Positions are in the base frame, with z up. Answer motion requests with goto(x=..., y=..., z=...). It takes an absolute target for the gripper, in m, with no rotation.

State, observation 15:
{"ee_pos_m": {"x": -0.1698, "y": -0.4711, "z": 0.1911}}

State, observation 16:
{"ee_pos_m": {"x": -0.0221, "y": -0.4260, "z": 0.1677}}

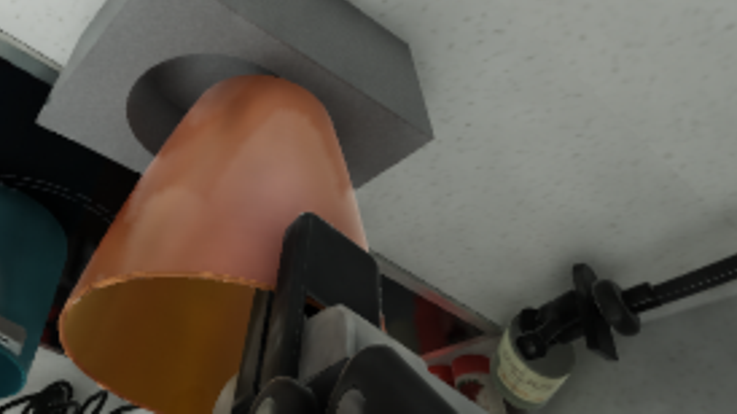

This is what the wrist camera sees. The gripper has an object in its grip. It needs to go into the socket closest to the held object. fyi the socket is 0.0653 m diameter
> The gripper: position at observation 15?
{"x": -0.1698, "y": -0.4711, "z": 0.1911}

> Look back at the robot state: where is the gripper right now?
{"x": -0.0221, "y": -0.4260, "z": 0.1677}
